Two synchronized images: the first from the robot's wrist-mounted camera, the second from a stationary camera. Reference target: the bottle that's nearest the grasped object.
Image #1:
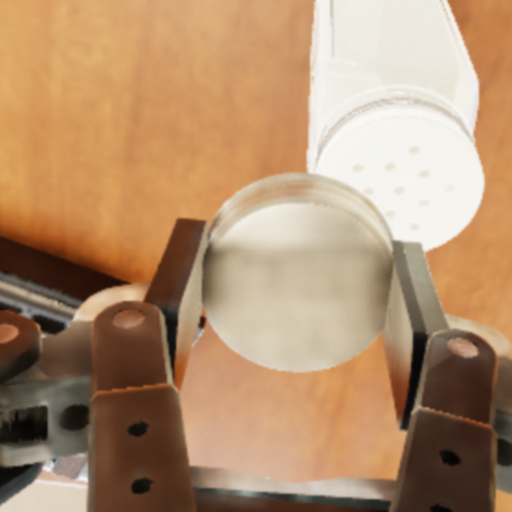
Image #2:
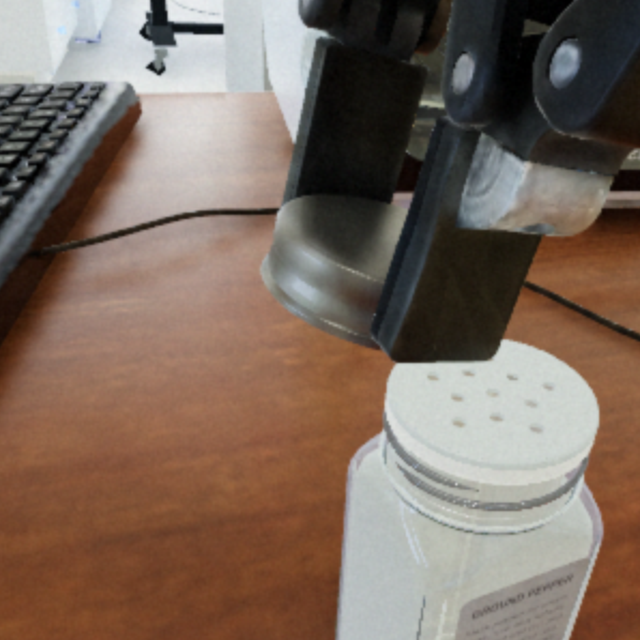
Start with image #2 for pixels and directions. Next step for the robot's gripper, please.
Swing the grasped object's back end 9.9° left and 7.3° toward the camera, pivoting on its leading end. Move the grasped object 23.9 mm right and 10.9 mm toward the camera. Then guide it straight on.
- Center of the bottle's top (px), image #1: [399, 191]
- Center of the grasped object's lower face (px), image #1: [299, 261]
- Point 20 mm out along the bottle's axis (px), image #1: [408, 247]
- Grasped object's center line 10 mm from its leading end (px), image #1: [298, 284]
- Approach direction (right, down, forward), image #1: [0.01, -0.48, 0.88]
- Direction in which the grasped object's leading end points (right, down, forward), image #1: [0.00, -0.28, 0.96]
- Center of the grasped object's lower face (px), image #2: [377, 296]
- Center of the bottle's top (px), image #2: [493, 392]
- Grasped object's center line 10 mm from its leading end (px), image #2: [392, 248]
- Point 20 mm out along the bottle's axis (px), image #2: [512, 299]
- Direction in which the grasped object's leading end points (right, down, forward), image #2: [-0.28, 0.84, 0.47]
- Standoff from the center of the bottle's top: 10.7 mm
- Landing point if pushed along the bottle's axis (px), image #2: [374, 343]
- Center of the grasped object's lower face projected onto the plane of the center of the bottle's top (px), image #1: [301, 232]
